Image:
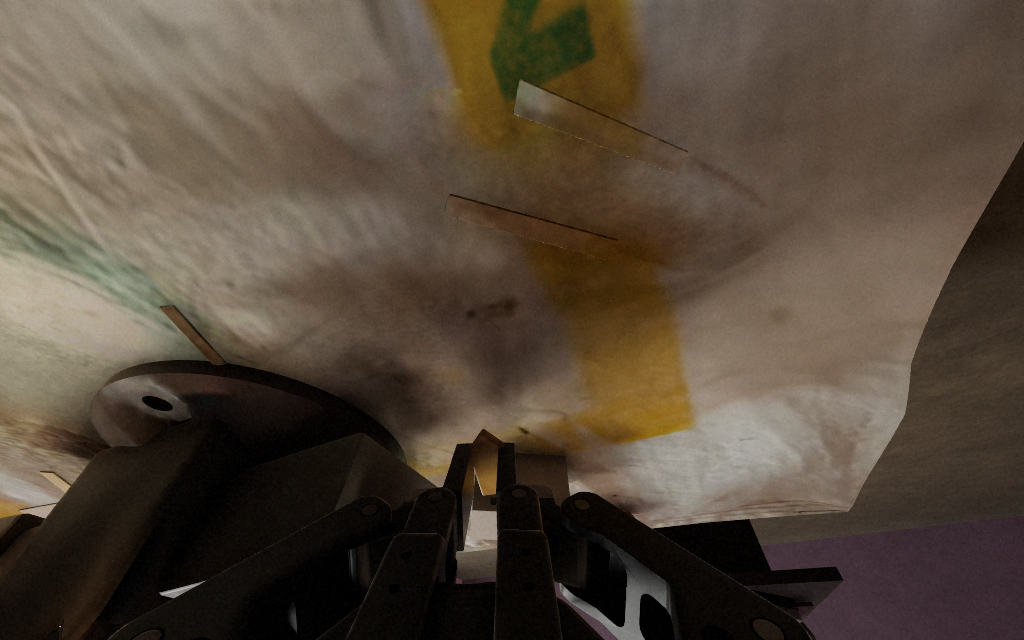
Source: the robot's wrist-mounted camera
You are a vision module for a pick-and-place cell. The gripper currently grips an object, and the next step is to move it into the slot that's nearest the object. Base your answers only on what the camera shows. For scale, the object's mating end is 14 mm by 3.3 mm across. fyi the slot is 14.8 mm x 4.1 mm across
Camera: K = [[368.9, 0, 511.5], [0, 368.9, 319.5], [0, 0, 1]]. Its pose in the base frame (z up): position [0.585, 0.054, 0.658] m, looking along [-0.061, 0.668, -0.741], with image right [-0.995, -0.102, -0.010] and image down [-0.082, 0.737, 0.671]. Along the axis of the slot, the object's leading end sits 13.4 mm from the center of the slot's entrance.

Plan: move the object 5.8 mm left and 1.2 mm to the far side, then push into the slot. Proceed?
Not yet. That move goes the wrong way. Swing the object's back end 6 deg right and 8 deg to the far side, pivoting on its leading end. Twist it 7 deg clockwise, as seen from its back end. Shift the object 5.8 mm right and 1.2 mm to the far side. Then guide it straight in.
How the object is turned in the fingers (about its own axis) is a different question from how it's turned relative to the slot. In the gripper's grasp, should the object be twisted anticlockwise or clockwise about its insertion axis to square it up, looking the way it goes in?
Clockwise
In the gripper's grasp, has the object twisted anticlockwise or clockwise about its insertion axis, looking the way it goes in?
Anticlockwise
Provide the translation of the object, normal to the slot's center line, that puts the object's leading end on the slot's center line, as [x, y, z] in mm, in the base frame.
[-5.9, 0.0, -0.3]
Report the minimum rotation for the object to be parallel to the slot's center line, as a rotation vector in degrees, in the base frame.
[7, 0, -7]
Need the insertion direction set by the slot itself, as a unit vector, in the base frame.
[0.00, 1.00, 0.00]
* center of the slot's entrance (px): (503, 501)
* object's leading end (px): (494, 491)
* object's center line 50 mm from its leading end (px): (487, 456)
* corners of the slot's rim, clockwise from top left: (490, 497), (516, 498), (516, 506), (489, 504)
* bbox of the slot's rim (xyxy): [489, 497, 516, 506]
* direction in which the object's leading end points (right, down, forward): [0.02, 0.65, 0.76]
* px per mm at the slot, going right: 1.8
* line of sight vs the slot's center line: 22 deg
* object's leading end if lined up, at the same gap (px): (505, 491)
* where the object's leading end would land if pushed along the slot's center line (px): (492, 501)
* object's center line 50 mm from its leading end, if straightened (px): (502, 443)
